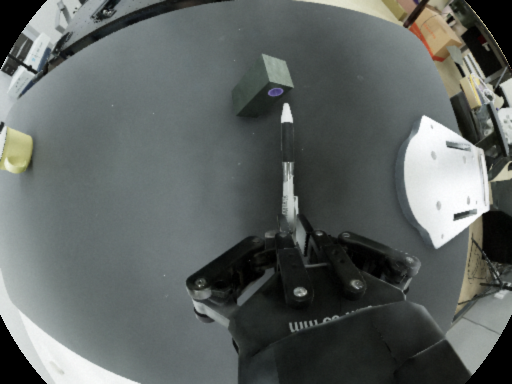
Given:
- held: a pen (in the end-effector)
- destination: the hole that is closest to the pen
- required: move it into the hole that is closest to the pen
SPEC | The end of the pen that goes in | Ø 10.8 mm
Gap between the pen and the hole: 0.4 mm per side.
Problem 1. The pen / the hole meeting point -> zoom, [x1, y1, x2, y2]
[230, 50, 330, 150]
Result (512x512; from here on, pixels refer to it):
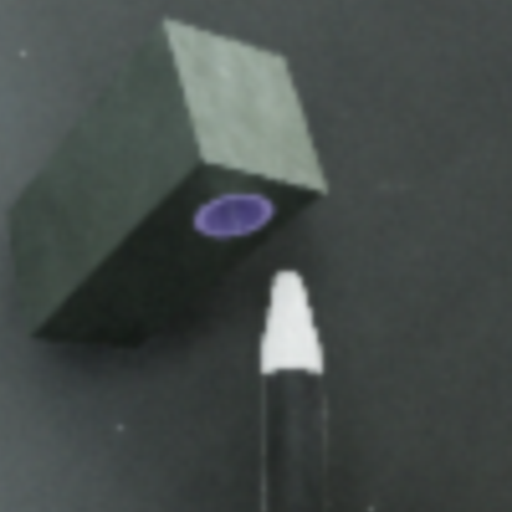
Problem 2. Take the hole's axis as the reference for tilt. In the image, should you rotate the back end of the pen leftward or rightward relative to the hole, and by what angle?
Rightward, 11.0°
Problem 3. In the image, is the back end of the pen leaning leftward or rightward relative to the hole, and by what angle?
Leftward, 11.0°
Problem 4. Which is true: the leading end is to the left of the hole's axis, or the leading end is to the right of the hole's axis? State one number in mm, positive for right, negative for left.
7
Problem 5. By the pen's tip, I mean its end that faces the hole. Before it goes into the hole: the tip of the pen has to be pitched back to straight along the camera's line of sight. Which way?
Away from the lens
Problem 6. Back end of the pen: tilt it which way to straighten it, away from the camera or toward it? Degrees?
Toward the camera, 6.5°
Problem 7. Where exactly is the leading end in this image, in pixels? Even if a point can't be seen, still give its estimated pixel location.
(287, 275)
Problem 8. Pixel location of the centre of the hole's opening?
(233, 215)
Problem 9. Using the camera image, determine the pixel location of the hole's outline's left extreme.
(202, 223)
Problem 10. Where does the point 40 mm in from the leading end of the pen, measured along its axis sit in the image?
(295, 498)
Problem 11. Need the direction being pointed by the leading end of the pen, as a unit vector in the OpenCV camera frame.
[-0.01, -1.00, -0.09]
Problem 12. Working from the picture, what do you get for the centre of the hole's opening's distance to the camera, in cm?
18.7 cm
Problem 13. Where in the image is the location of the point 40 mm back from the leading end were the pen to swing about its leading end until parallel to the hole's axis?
(340, 487)
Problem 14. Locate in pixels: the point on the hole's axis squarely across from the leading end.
(251, 282)
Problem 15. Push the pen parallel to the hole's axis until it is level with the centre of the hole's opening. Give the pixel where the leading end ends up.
(269, 208)
